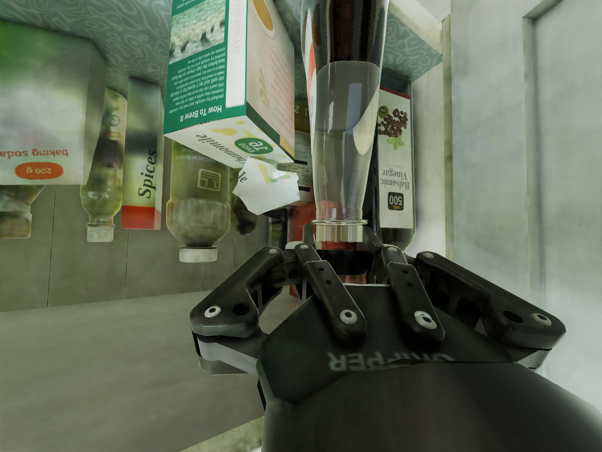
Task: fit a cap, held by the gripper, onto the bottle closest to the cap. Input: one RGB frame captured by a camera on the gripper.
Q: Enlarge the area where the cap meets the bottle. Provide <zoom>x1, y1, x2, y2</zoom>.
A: <zoom>290, 200, 390, 300</zoom>
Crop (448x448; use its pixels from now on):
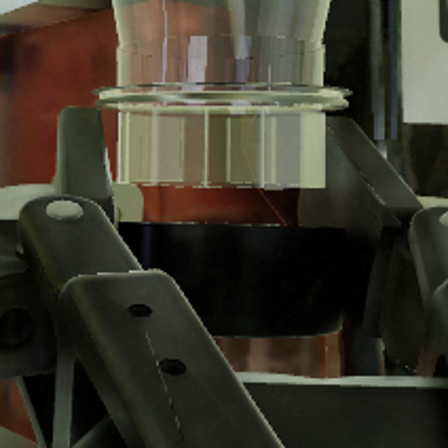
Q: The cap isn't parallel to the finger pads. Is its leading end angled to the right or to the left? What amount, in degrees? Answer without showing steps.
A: 0°
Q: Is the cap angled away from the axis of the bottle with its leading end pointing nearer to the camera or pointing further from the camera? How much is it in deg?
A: further, 4°
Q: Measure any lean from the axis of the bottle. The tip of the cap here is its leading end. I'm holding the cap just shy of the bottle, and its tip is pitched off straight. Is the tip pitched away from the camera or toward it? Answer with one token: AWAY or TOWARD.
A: AWAY
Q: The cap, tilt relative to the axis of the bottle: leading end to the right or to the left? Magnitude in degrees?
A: 0°
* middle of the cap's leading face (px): (214, 224)
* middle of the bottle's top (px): (217, 184)
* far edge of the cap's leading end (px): (214, 225)
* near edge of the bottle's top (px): (217, 187)
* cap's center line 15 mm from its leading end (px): (213, 318)
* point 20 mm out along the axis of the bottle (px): (216, 302)
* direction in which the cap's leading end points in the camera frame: [0.03, -0.99, 0.12]
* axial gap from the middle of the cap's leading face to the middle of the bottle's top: 6 mm
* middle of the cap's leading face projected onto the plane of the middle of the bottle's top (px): (215, 185)
